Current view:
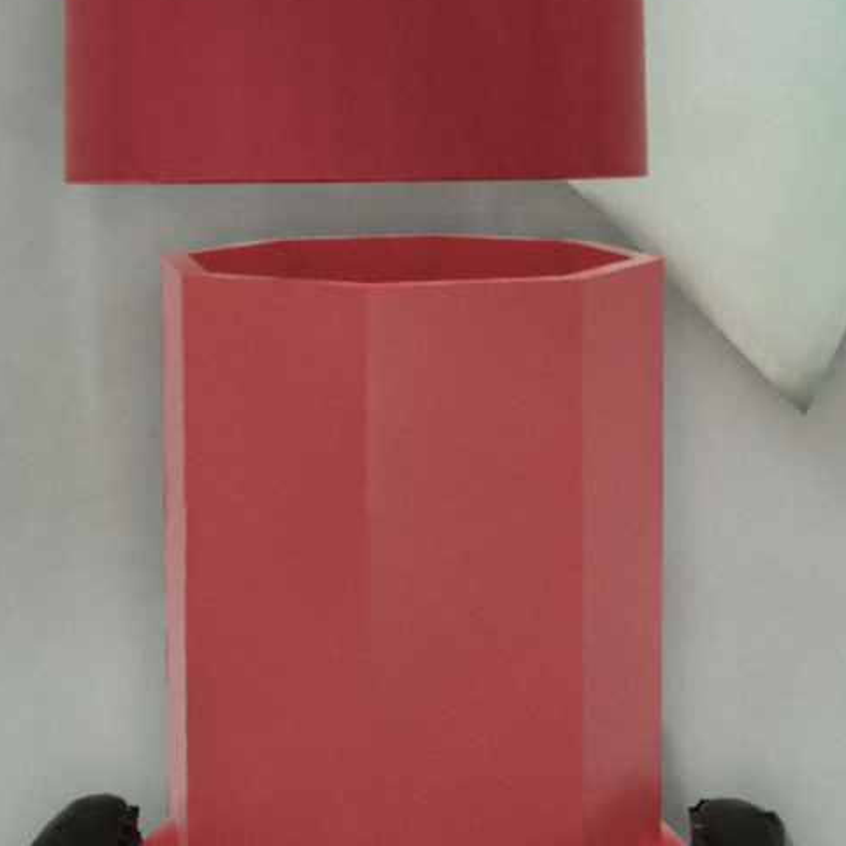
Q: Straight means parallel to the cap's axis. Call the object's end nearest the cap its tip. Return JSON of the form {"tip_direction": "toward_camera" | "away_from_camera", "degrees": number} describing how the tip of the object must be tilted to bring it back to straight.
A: {"tip_direction": "away_from_camera", "degrees": 3}
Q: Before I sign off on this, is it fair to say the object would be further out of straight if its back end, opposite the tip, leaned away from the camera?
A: Yes
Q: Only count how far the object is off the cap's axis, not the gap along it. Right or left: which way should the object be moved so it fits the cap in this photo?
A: left
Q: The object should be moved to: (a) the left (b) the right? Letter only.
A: a
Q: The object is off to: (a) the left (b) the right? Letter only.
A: b
